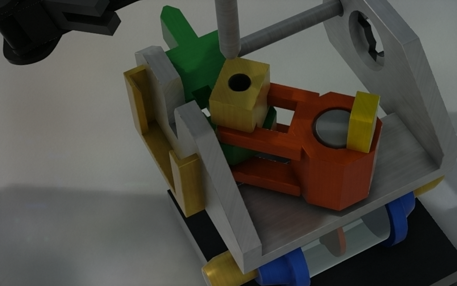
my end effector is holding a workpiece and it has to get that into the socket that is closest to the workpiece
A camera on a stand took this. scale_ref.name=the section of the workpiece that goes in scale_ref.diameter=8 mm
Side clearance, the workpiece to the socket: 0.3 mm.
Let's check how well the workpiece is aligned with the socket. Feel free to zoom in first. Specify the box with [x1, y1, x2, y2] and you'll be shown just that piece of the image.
[180, 0, 300, 120]
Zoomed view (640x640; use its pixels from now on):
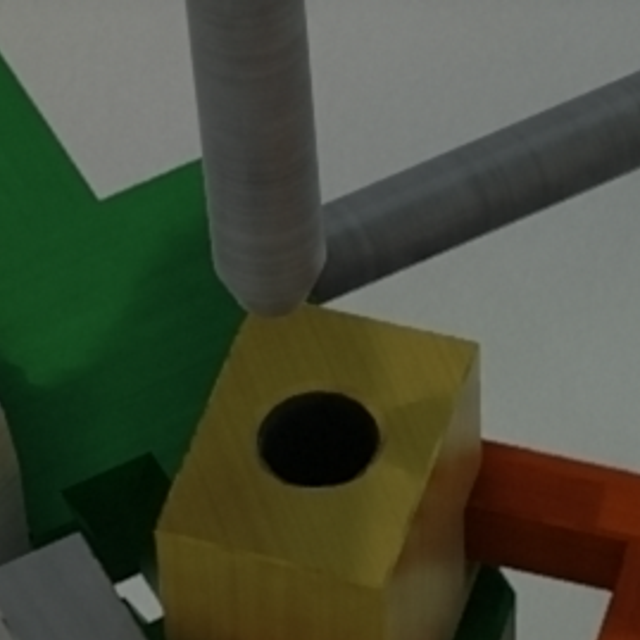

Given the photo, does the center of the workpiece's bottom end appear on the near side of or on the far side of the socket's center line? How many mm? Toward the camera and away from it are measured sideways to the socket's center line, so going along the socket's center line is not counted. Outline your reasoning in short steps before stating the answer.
Bottom at (272, 292), socket at (317, 435)
Gap along the axis ≈ 14.8 mm
Pushed straight in, it lands at (279, 419)
Its miss has a component of 18.3 px to the far side
Scale that way ≈ 10.61 px/mm
Offset = 18.3 / 10.61 = 1.7 mm
So: 1.7 mm to the far side

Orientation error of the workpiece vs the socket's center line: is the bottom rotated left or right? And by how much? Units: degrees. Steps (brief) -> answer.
Bottom at (272, 292)
20 mm back along its center line: (254, 103)
If it were straight, that would be at (263, 106)
The difference has a component of 8.5 px left
At about 14.6 px/mm, that's 8.5 / 14.6 = 0.6 mm
Its top leans asin(0.6 / 20) = 2° that way, so its bottom points right
So: 2 degrees right

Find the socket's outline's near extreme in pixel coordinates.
(319, 483)

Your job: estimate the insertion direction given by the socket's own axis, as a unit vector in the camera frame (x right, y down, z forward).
[0.04, 0.55, 0.83]
